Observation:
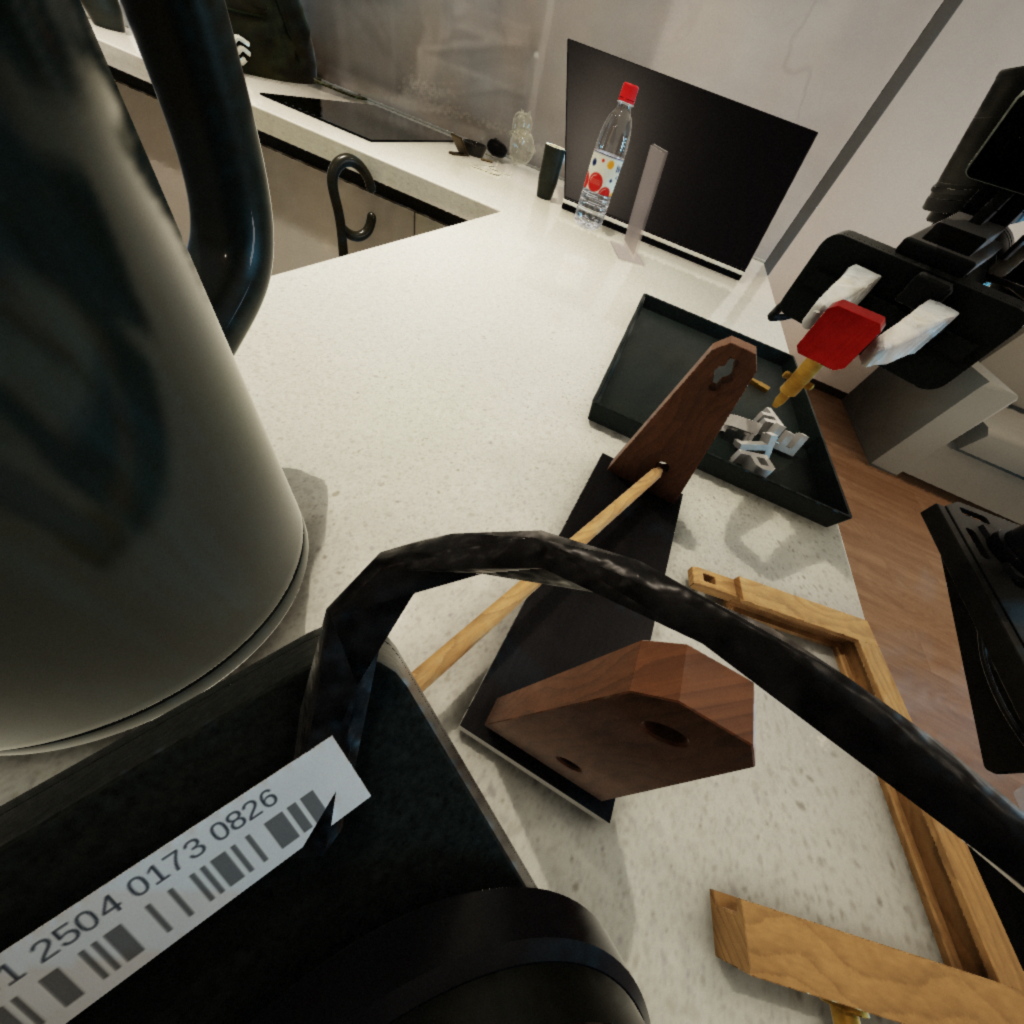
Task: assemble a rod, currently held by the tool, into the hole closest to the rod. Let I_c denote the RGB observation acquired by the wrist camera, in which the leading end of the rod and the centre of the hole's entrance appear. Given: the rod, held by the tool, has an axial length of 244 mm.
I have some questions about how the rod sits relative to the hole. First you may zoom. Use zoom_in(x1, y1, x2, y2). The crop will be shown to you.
zoom_in(600, 420, 700, 520)
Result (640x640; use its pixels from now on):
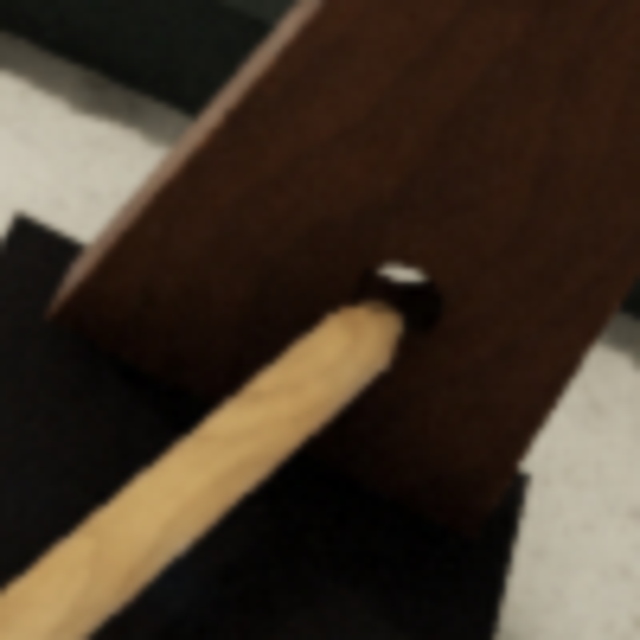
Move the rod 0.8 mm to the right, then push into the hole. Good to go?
No. Swing the rod's tail end 16° to the right and 7° further from the camera, pivoting on its leading end. Then make that move, and push it straight in.
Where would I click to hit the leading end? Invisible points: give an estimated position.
(378, 323)
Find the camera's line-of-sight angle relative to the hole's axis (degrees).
35°
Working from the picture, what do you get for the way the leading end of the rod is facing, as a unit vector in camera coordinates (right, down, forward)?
[0.68, -0.45, 0.58]
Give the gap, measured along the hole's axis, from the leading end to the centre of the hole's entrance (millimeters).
4.3 mm
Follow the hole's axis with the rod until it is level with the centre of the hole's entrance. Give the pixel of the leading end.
(385, 301)
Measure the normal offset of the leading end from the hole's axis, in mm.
0.8 mm
